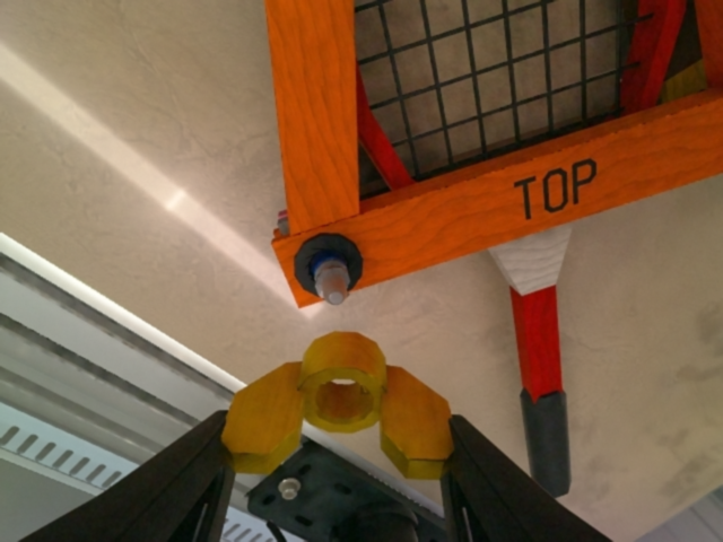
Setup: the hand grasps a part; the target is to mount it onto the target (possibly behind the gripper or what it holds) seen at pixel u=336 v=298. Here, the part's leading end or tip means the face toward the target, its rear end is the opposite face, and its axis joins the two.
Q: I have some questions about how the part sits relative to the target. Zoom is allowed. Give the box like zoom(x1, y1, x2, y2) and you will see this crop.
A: zoom(230, 230, 450, 450)
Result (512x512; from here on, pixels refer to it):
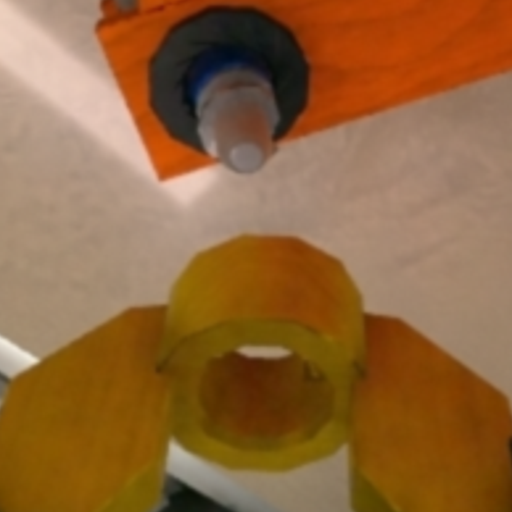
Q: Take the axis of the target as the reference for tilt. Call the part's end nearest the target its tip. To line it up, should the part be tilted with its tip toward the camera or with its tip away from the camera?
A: Tilt it 2° with its tip away from the camera.
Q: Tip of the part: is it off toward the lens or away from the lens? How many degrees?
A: Toward the lens, 2°
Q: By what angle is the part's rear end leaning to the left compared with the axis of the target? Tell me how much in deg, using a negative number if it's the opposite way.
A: 9
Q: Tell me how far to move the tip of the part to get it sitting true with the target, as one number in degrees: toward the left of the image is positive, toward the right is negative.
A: 9°
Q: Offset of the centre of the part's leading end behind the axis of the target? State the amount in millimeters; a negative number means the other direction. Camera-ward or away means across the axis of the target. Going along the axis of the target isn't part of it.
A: 6.2
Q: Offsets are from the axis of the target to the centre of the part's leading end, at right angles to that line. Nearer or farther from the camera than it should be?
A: farther
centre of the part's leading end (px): (266, 308)
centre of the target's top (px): (246, 158)
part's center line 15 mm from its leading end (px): (260, 408)
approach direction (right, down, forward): [-0.16, -0.42, 0.89]
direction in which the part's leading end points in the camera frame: [0.00, -0.48, 0.88]
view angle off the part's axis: 42°
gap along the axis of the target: 24.9 mm
